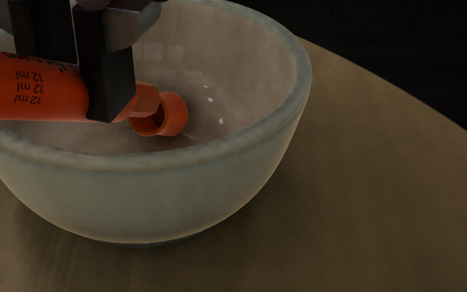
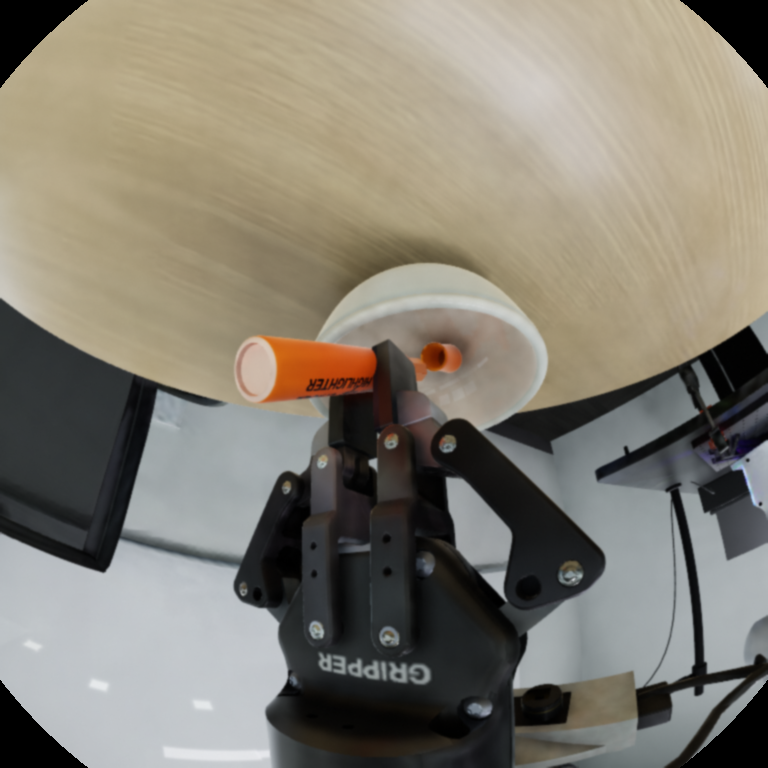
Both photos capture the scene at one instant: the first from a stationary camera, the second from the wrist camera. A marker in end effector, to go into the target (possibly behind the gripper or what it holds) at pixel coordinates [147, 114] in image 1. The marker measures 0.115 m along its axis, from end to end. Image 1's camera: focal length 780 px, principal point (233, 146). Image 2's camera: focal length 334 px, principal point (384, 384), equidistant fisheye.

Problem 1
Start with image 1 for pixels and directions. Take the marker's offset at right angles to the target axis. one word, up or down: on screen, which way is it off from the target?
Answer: up
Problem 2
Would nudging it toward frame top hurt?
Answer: Yes
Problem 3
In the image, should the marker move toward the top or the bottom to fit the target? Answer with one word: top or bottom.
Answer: bottom
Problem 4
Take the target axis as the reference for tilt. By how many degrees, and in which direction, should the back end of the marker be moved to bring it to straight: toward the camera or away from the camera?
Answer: 4°, toward the camera
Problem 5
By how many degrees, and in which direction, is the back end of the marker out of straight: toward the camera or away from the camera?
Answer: 4°, away from the camera
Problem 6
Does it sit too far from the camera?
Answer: No.
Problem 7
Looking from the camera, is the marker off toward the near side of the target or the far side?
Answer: Near side
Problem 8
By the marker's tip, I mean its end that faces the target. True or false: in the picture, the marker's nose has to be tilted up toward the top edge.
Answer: True
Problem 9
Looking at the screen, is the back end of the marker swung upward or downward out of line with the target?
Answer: upward
